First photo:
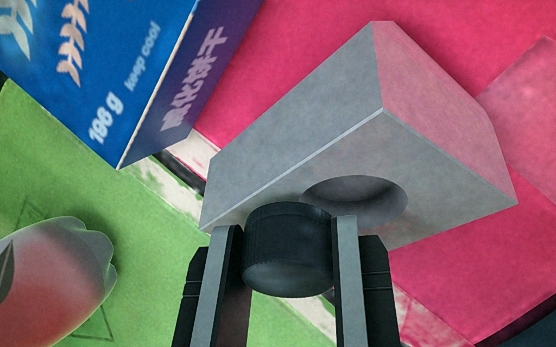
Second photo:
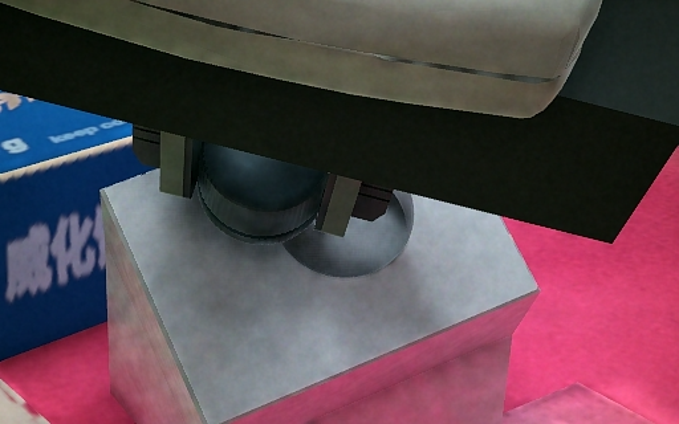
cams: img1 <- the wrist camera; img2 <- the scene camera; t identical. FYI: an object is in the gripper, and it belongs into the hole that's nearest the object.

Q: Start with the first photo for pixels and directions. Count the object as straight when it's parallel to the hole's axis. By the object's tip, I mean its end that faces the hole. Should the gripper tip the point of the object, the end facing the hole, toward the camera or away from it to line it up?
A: Toward the camera
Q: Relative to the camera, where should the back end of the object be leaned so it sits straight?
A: Away from the camera
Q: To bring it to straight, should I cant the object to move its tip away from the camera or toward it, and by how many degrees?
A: Tip toward the camera, 3°
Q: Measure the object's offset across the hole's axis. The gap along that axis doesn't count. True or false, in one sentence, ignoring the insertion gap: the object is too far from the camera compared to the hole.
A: True, it is too far from the camera.
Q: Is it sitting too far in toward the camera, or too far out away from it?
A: Too far out away from it
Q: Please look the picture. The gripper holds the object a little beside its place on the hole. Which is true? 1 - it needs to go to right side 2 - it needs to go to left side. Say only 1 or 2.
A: 1
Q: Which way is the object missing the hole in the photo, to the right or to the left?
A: It's missing it to the left.
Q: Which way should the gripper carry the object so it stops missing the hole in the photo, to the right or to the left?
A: It should carry it to the right.
